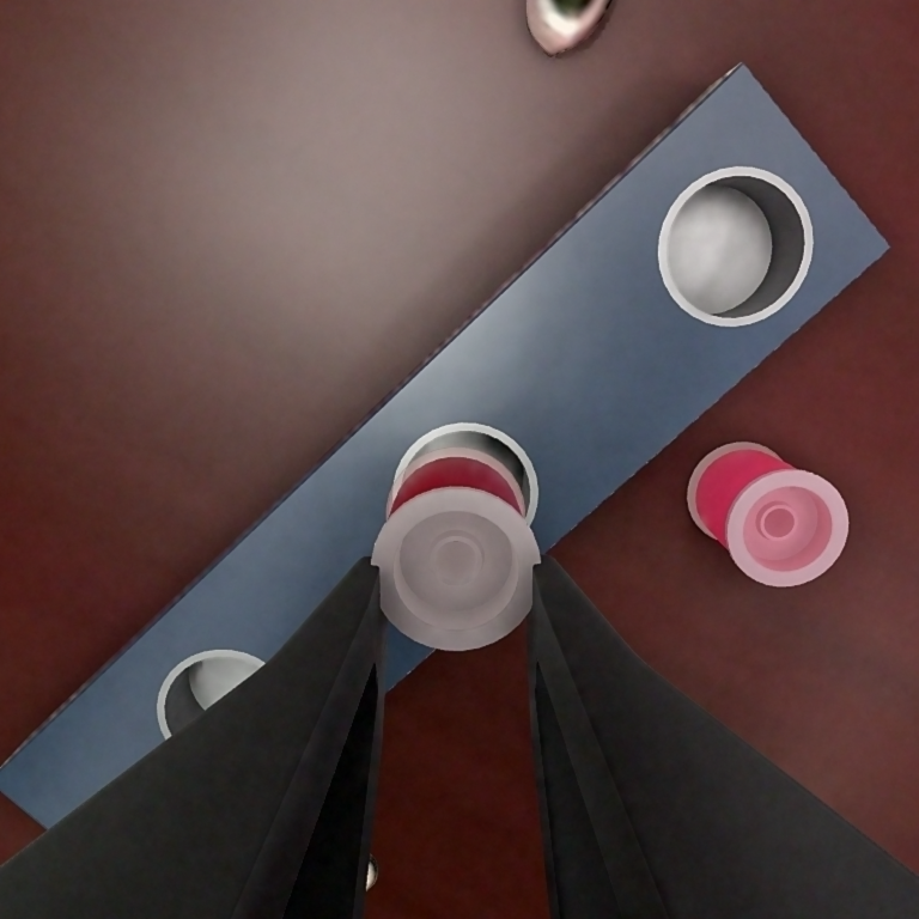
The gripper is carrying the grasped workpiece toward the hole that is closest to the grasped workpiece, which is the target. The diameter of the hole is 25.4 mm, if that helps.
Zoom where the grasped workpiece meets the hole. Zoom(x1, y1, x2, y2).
zoom(280, 360, 560, 640)
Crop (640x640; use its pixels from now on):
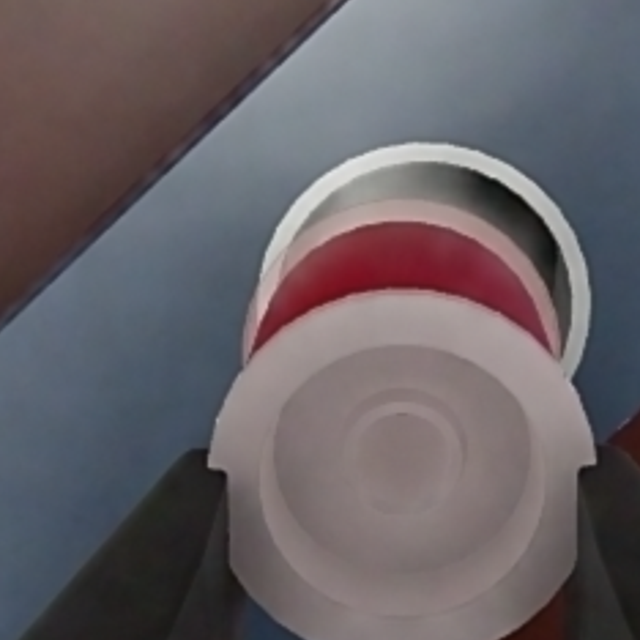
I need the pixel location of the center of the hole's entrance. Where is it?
(424, 307)
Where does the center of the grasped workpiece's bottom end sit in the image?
(401, 350)
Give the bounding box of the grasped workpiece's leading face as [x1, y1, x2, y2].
[243, 195, 559, 499]
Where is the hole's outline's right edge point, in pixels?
(572, 307)
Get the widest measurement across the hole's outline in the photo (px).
298 px
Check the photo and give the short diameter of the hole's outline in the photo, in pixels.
286 px
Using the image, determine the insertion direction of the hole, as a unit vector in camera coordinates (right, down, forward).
[-0.01, -0.21, 0.98]
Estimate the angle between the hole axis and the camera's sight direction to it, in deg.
14.8 deg
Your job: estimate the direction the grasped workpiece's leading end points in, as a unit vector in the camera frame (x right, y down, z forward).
[-0.01, -0.22, 0.98]
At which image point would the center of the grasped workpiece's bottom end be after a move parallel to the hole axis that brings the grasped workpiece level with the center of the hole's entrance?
(400, 267)
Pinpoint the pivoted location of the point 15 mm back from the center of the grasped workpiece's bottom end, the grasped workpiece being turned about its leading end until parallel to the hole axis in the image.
(402, 415)
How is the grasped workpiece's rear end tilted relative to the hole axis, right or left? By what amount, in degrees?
0.0 deg
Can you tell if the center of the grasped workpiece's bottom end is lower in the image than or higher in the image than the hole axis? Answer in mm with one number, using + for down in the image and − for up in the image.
-3.5
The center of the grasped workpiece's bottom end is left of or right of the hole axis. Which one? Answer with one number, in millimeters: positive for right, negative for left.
-2.0
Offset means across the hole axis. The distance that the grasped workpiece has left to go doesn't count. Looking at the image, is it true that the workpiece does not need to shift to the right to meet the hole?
No
